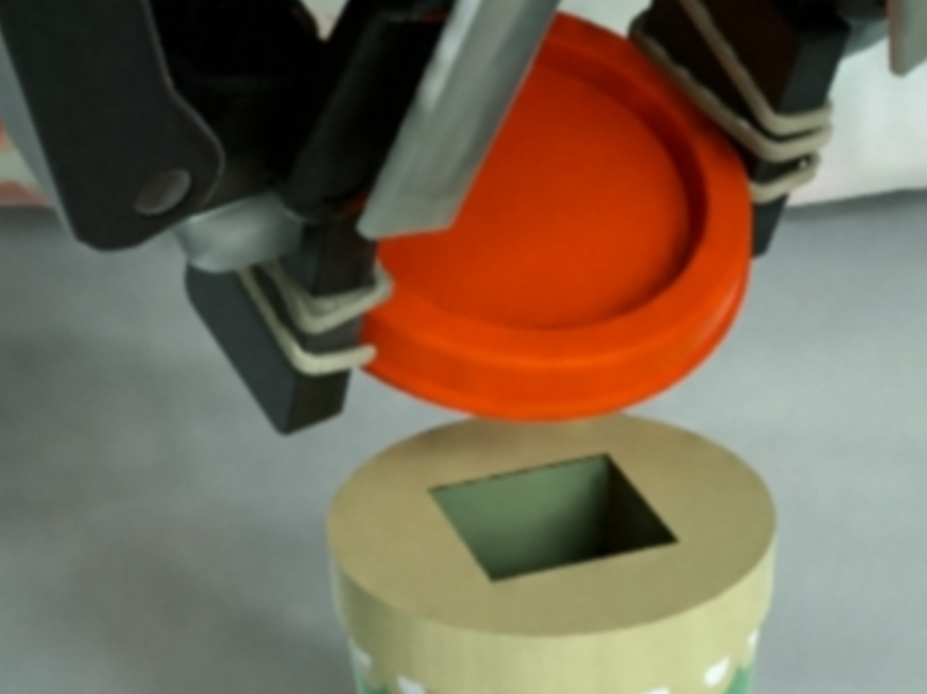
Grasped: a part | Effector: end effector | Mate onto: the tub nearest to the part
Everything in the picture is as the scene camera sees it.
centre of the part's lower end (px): (503, 220)
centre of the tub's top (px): (551, 515)
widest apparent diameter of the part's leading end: 505 px
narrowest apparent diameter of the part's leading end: 374 px
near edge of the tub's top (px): (555, 637)
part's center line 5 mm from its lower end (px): (511, 188)
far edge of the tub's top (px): (547, 408)
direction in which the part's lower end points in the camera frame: [-0.20, 0.56, 0.81]
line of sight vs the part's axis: 42 degrees
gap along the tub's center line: 27.0 mm
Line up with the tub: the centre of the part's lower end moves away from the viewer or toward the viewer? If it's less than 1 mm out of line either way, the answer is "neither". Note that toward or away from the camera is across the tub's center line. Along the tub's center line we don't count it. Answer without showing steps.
toward
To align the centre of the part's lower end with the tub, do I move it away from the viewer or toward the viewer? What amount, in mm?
14.1 mm toward
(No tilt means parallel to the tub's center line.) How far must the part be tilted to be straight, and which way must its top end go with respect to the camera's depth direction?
24 degrees, top end away from the camera
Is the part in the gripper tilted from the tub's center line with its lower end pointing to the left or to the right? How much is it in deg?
12 degrees left
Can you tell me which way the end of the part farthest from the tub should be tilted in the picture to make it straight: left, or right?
Left
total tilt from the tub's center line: 27 degrees
